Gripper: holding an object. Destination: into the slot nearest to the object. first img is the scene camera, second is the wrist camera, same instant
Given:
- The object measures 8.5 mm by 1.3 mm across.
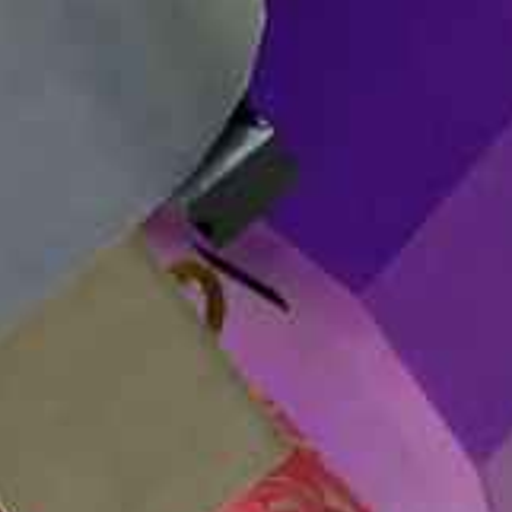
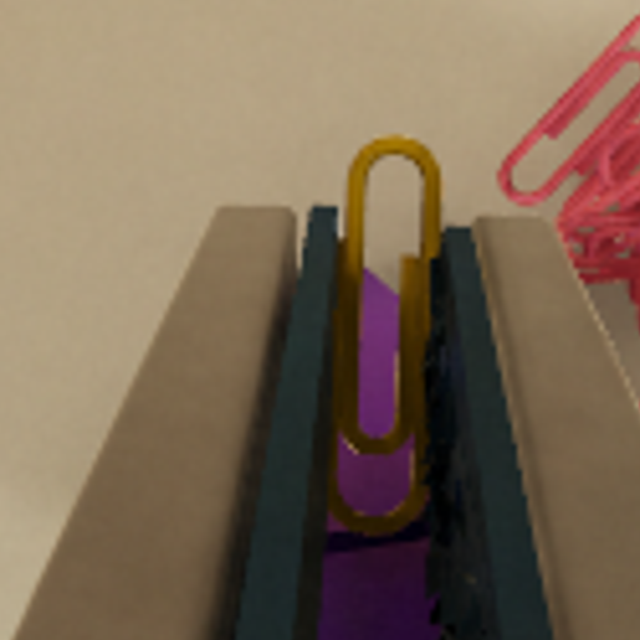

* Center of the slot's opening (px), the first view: [240, 276]
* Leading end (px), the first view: [212, 270]
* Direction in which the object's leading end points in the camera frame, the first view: [0.59, -0.79, -0.17]
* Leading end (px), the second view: [372, 536]
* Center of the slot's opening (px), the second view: [365, 537]
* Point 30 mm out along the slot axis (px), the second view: [286, 157]
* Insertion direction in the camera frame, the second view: [0.16, 0.91, 0.37]
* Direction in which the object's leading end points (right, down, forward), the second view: [-0.04, 1.00, 0.03]
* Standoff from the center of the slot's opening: 1.3 mm
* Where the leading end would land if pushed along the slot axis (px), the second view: [375, 550]
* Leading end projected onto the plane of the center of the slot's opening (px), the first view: [224, 258]

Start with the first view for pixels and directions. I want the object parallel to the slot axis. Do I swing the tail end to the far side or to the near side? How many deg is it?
Near side, 23°

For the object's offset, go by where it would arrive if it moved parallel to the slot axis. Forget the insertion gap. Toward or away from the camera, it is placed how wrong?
Too much toward the camera
